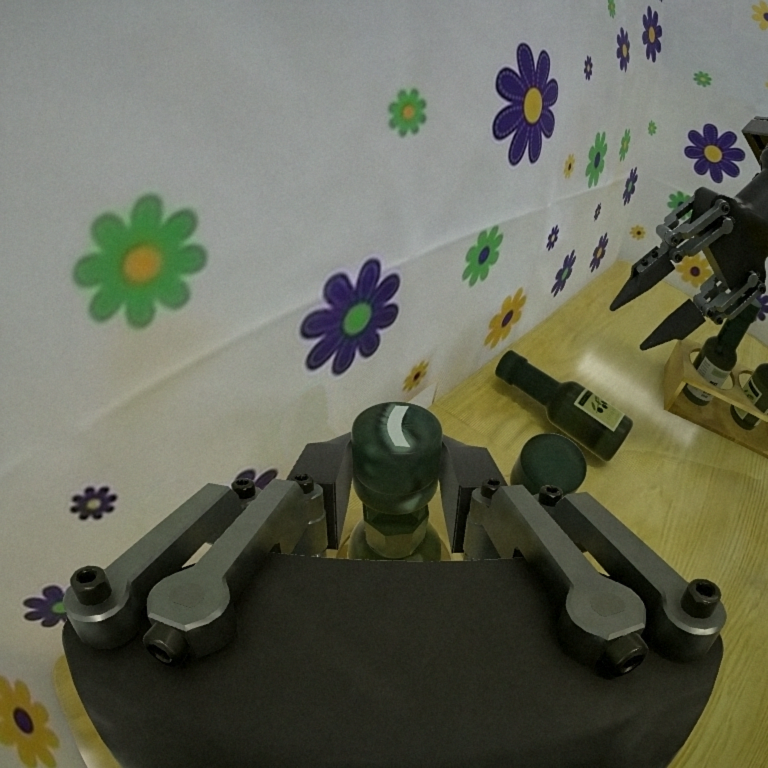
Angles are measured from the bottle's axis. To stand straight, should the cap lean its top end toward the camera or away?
toward
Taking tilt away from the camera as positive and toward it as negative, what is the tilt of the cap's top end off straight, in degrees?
+15°
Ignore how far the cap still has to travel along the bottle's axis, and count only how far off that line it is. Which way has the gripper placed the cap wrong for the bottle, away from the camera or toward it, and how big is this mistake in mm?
Away from the camera, 6.3 mm.
